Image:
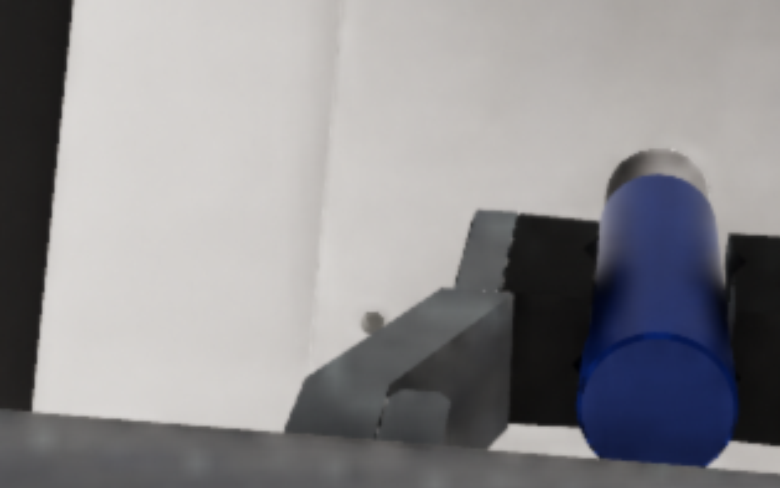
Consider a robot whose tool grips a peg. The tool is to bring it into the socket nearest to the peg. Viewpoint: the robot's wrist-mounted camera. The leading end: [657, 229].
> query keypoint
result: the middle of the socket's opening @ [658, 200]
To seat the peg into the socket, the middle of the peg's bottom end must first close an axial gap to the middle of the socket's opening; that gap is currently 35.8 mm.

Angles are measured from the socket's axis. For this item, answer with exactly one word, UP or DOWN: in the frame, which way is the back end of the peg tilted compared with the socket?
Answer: DOWN

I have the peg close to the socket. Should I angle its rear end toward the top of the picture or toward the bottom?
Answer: Top

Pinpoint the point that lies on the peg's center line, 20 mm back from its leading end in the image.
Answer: [657, 289]

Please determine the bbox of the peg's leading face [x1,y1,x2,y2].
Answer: [599, 173, 716, 284]

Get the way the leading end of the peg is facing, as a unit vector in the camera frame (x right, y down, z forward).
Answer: [0.02, -0.19, 0.98]

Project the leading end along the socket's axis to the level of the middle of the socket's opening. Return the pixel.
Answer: [656, 201]

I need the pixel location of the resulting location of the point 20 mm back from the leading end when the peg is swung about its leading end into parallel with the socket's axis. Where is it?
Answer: [659, 250]
